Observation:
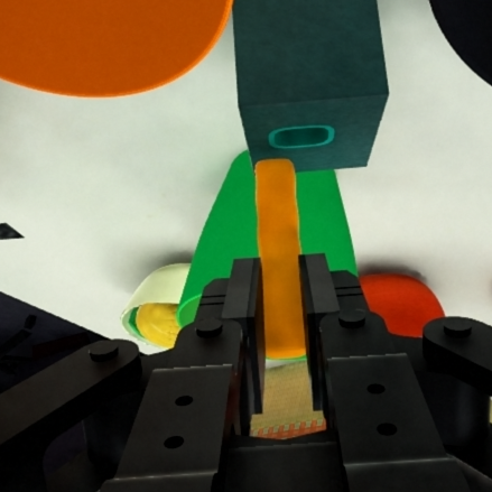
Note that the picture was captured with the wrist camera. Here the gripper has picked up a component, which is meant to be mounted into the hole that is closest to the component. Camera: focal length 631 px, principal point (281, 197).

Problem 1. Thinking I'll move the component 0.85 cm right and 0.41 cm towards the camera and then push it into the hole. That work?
No. Tilt the component's tail end 13 degrees away from the camera, pivoting on its leading end. Then make that move, and push it straight in.
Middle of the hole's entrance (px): (301, 137)
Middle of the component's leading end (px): (274, 165)
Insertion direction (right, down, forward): [-0.07, -0.96, 0.28]
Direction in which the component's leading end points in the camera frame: [-0.06, -0.88, 0.48]
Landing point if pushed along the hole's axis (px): (272, 144)
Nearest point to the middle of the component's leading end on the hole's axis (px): (303, 158)
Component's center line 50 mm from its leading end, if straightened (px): (287, 342)
